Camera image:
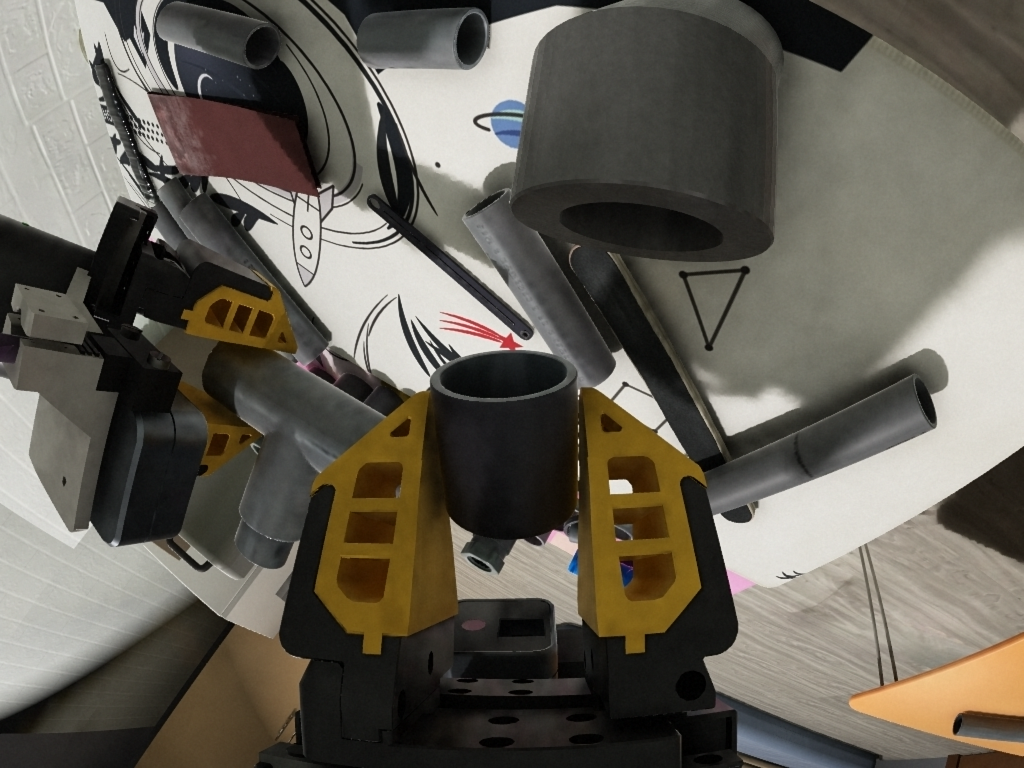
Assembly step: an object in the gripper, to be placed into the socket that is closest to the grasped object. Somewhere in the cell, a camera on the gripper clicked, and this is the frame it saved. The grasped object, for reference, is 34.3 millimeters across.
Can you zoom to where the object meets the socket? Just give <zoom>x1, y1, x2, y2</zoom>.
<zoom>210, 170, 760, 720</zoom>
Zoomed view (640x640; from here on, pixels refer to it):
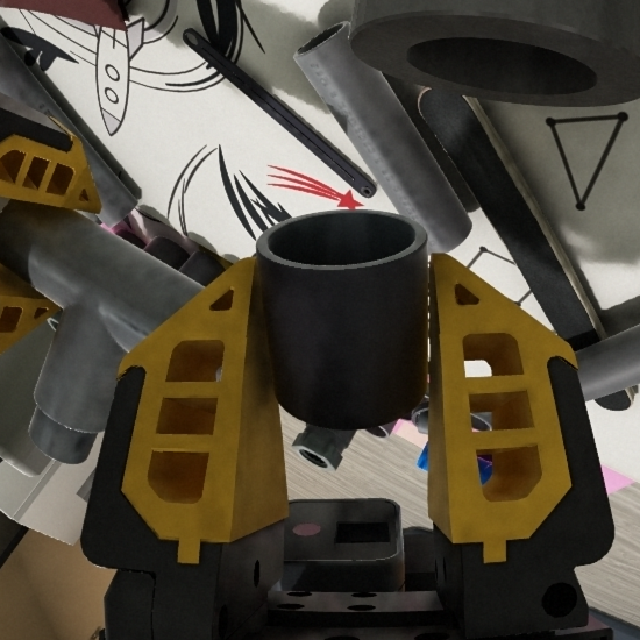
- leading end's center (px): [341, 235]
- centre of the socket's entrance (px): [501, 69]
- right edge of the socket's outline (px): [593, 86]
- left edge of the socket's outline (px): [404, 55]
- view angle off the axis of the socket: 75 deg
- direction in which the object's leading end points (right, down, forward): [-0.05, -0.93, -0.37]
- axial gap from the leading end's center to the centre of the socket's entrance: 0.037 m
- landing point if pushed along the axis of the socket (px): [368, 54]
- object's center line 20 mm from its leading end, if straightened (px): [327, 333]
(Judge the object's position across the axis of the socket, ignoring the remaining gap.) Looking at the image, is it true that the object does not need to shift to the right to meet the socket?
No
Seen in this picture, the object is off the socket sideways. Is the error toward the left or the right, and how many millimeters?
Toward the left, 27 mm
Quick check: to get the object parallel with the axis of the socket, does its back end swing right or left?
left
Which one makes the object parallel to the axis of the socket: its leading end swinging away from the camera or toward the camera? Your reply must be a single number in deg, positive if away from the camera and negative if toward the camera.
20
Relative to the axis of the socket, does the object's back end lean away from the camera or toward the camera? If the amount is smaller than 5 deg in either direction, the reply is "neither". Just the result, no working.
away
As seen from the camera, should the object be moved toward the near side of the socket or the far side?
near
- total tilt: 22 deg
